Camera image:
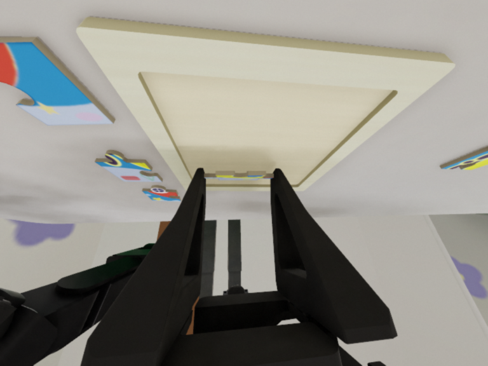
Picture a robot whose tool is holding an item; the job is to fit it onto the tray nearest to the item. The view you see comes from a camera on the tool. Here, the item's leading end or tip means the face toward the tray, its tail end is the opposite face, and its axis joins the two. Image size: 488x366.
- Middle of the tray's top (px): [256, 154]
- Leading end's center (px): [239, 174]
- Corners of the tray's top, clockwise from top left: [136, 64], [399, 85], [297, 184], [194, 184]
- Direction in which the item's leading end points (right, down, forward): [-0.01, -1.00, 0.08]
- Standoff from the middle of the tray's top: 5.4 mm
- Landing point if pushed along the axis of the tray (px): [239, 167]
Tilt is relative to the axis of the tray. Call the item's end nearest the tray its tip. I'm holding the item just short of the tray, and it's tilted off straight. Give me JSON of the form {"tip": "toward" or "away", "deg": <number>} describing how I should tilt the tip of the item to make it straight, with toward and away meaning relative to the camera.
{"tip": "away", "deg": 20}
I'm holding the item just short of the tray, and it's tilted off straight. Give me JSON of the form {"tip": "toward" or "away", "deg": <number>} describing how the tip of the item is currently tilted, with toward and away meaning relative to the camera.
{"tip": "toward", "deg": 20}
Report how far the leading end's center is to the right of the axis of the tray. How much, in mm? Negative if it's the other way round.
-11.3
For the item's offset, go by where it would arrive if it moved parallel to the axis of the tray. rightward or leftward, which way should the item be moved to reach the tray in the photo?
rightward
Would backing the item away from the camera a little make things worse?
Yes
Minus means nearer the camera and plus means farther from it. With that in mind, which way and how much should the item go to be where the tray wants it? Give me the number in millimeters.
-14.1 mm
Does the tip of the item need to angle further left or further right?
Further left
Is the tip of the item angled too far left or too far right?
Too far right
